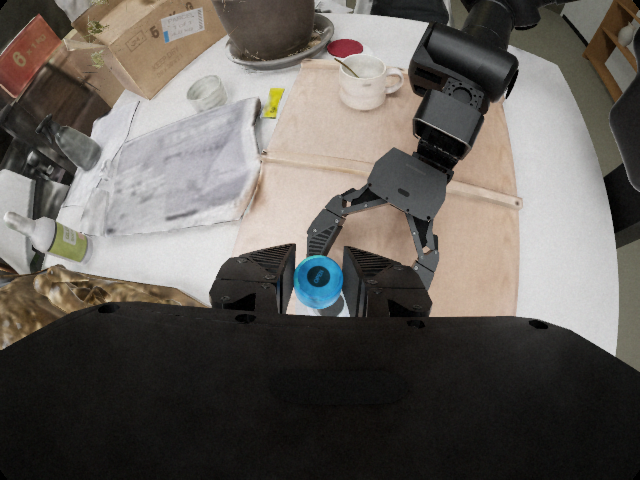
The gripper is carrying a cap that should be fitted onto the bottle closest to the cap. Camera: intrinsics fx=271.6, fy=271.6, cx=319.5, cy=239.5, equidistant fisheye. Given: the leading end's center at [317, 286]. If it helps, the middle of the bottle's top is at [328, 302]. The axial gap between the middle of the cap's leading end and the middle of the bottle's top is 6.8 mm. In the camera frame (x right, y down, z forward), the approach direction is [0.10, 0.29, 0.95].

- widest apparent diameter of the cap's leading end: 47 px
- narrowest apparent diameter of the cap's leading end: 43 px
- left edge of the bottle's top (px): [309, 302]
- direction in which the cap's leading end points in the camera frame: [-0.04, 0.52, 0.85]
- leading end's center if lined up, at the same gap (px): [327, 301]
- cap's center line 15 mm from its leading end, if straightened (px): [315, 283]
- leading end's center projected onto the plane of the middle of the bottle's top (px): [318, 287]
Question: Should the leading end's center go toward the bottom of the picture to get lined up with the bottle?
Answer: yes
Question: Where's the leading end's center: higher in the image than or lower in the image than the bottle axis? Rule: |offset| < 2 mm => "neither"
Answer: higher
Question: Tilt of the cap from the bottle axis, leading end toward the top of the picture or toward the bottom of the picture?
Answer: down
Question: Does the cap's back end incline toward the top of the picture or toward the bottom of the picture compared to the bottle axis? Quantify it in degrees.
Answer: up, 14.0°
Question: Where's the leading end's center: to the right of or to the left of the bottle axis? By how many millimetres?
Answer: left, 6.4 mm
